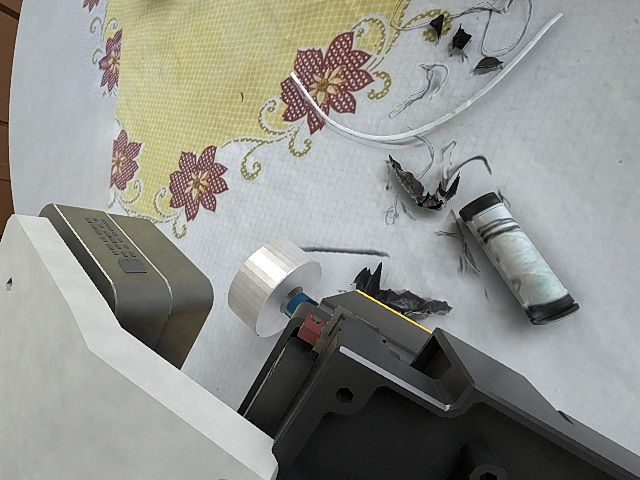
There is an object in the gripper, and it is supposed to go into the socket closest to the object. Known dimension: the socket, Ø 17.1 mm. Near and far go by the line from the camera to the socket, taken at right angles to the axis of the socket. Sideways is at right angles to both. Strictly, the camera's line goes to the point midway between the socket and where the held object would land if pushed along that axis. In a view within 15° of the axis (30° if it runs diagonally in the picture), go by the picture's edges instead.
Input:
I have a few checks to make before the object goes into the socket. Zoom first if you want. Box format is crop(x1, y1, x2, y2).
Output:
crop(240, 250, 340, 350)
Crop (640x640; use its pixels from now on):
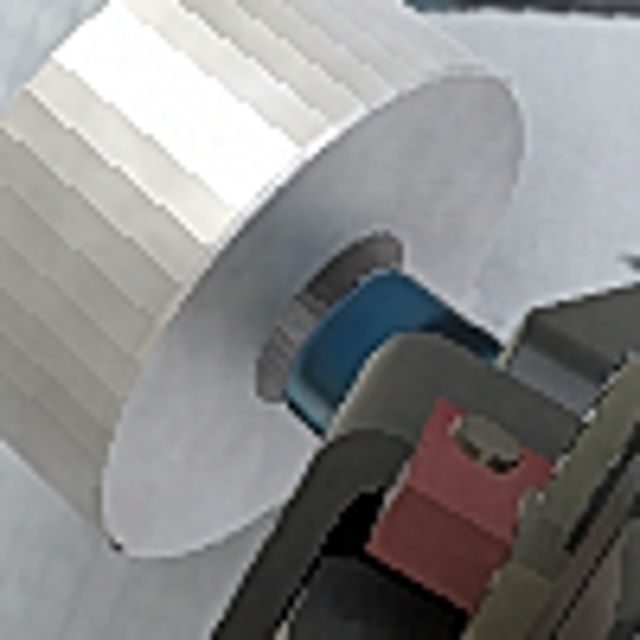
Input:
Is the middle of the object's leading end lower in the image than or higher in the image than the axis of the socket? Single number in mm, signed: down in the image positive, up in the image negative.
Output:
0.4
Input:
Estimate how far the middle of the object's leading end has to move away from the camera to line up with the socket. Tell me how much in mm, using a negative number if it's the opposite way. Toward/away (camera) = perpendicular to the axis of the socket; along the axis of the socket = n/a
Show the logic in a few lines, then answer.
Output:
Leading end at [346, 339], socket at [330, 318]
Gap along the axis ≈ 0.9 mm
Pushed straight in, it lands at [339, 332]
Its miss has a component of 15.4 px farther from the camera
Scale that way ≈ 4.52 px/mm
Offset = 15.4 / 4.52 = 3.4 mm
Answer: -3.4
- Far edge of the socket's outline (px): [359, 342]
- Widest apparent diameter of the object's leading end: 180 px
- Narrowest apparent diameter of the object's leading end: 65 px
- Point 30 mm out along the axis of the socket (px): [610, 556]
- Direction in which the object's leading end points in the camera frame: [-0.74, -0.52, 0.43]
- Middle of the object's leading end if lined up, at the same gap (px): [338, 324]
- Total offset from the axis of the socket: 3.4 mm
